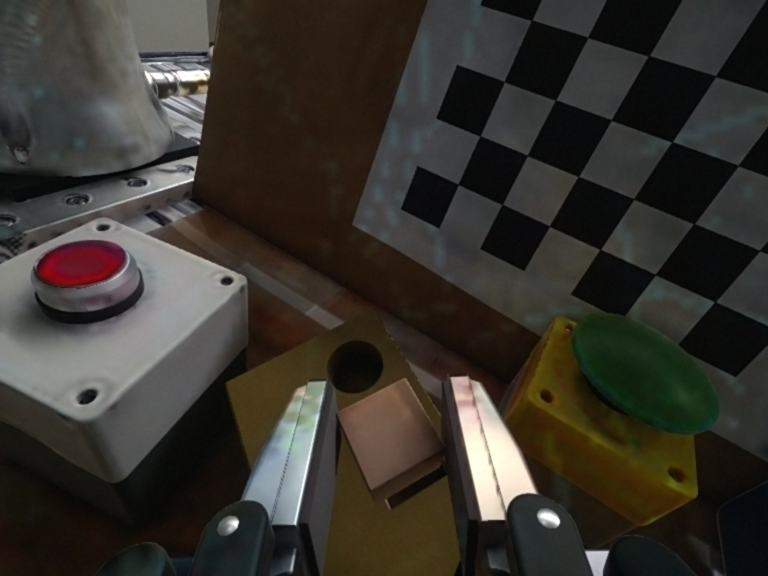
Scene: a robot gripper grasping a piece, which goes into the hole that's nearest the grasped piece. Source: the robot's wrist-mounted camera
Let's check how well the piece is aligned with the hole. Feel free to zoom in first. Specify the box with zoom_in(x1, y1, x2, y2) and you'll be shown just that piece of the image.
zoom_in(270, 336, 510, 576)
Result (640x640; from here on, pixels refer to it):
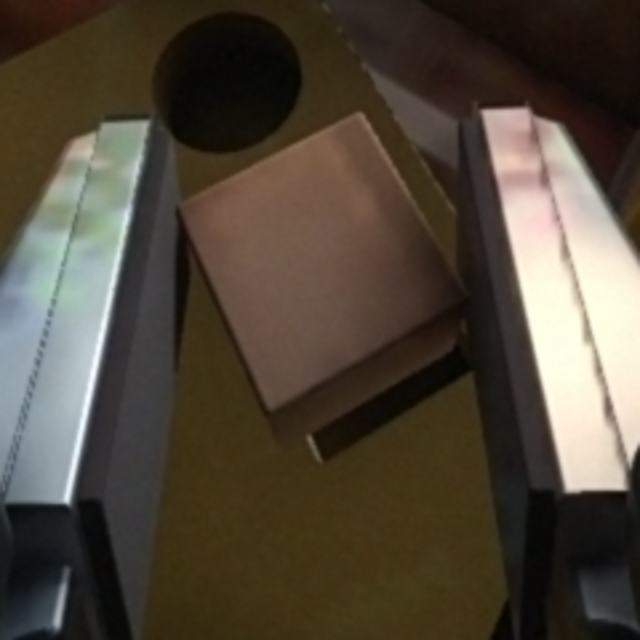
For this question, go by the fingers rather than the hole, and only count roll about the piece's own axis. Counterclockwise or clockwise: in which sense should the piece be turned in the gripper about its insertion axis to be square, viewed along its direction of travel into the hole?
Clockwise
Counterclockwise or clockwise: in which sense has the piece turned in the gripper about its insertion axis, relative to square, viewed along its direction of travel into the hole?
Counterclockwise
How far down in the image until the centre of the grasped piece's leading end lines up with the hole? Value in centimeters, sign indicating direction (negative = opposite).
-0.26
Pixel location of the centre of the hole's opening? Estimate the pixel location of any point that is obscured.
[356, 326]
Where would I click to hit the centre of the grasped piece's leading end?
[323, 306]
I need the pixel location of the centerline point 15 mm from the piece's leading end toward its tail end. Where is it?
[318, 265]
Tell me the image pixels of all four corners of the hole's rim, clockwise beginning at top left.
[238, 290], [388, 204], [482, 363], [320, 465]
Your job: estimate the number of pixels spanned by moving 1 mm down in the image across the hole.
8.9
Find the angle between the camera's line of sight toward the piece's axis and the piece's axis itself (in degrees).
14°
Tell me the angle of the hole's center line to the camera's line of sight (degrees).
13°
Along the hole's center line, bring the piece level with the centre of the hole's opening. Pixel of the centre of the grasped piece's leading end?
[340, 349]
